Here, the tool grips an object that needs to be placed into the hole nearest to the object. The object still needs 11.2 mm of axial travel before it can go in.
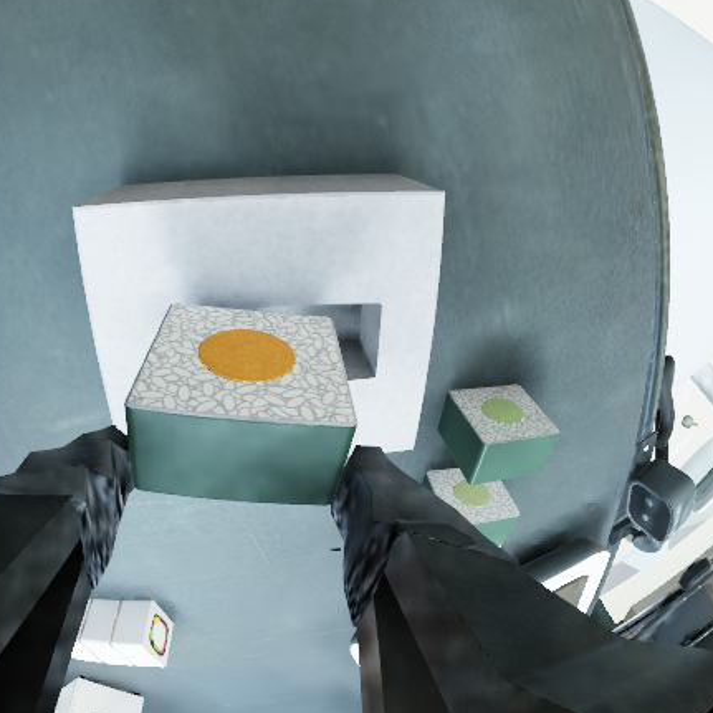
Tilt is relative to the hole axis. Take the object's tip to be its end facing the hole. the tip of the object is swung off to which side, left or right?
right
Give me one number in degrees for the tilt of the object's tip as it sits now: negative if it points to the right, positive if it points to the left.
-2°
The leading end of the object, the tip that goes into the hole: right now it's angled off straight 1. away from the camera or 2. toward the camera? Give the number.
2
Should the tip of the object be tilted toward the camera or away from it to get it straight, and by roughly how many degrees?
Away from the camera, 4°
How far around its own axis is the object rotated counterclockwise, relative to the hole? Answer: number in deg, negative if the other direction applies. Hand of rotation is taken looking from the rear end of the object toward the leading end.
-7
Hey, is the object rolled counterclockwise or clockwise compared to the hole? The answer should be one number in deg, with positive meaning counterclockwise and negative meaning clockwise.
-7
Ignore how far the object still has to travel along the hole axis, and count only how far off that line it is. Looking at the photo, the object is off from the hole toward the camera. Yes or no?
Yes
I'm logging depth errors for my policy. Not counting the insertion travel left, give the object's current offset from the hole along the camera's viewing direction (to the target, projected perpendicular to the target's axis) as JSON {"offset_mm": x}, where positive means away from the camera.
{"offset_mm": -7.2}
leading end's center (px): [247, 347]
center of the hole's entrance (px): [307, 346]
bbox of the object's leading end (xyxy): [170, 301, 332, 388]
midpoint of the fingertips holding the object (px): [236, 455]
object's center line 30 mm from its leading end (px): [240, 434]
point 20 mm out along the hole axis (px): [316, 387]
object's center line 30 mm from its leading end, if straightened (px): [244, 426]
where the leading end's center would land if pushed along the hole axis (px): [248, 327]
